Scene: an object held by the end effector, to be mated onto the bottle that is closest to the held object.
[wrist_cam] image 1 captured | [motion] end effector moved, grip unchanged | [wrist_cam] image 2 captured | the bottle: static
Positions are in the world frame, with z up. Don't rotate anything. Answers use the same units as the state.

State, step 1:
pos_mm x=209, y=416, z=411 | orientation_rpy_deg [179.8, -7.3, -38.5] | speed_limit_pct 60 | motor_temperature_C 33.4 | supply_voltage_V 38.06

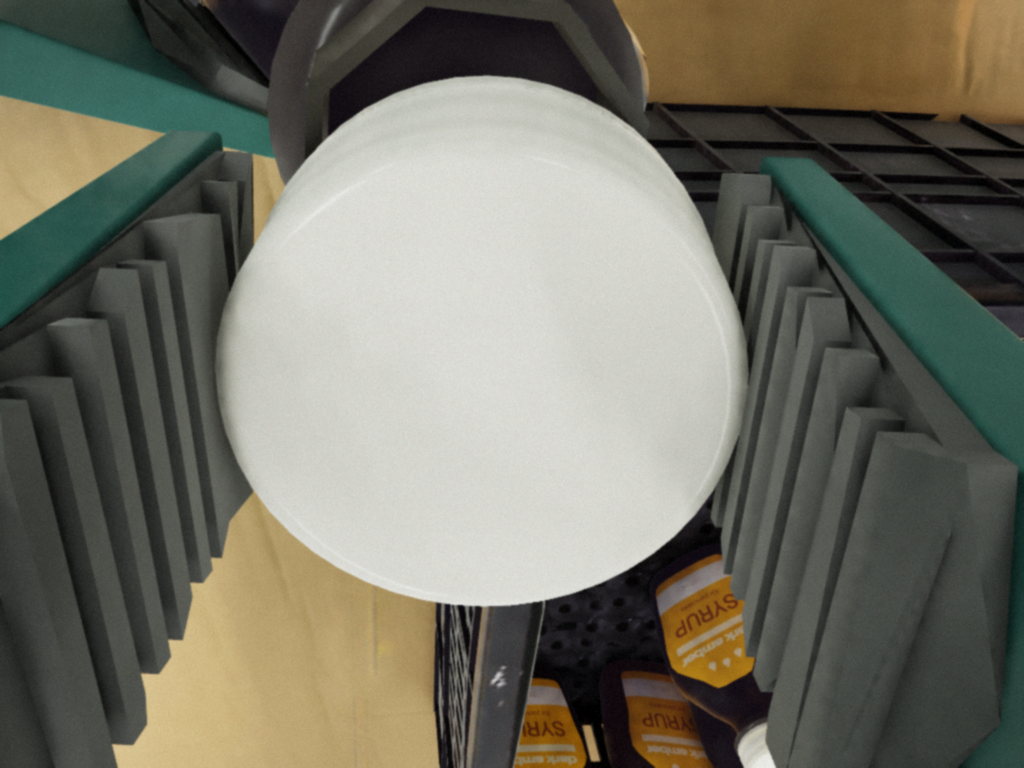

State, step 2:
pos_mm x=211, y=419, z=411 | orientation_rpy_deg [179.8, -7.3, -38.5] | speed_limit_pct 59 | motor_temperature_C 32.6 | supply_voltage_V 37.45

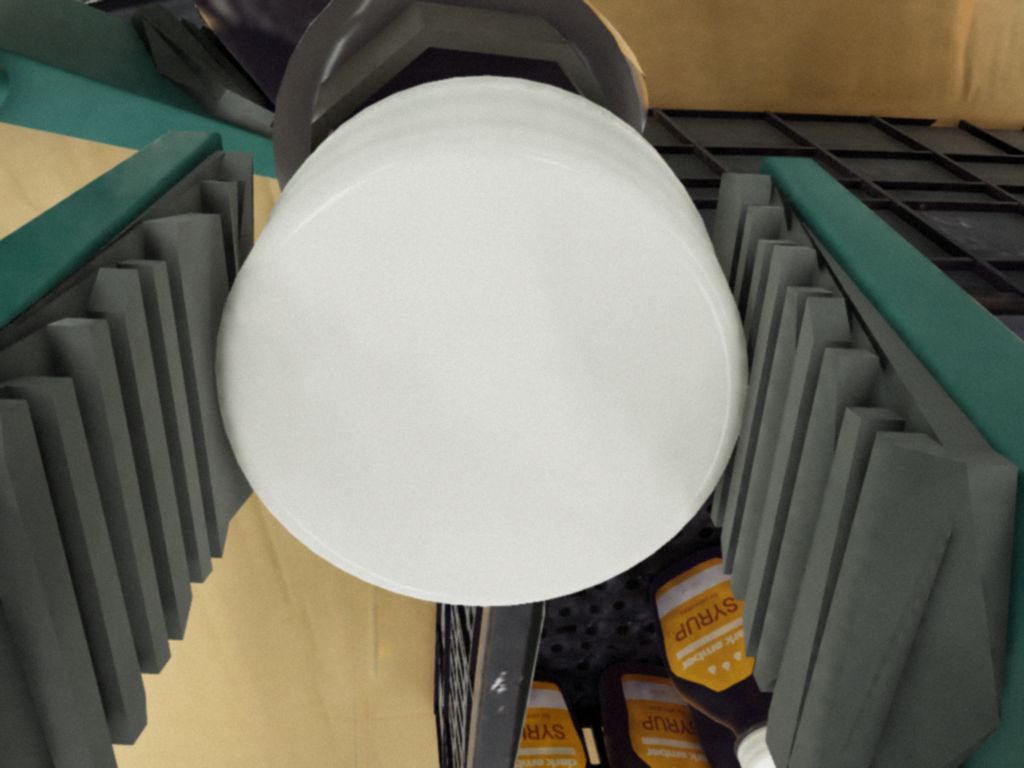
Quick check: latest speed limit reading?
59%

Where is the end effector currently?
x=211, y=419, z=411

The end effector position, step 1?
x=209, y=416, z=411

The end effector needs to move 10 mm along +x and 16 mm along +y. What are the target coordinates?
x=221, y=435, z=411
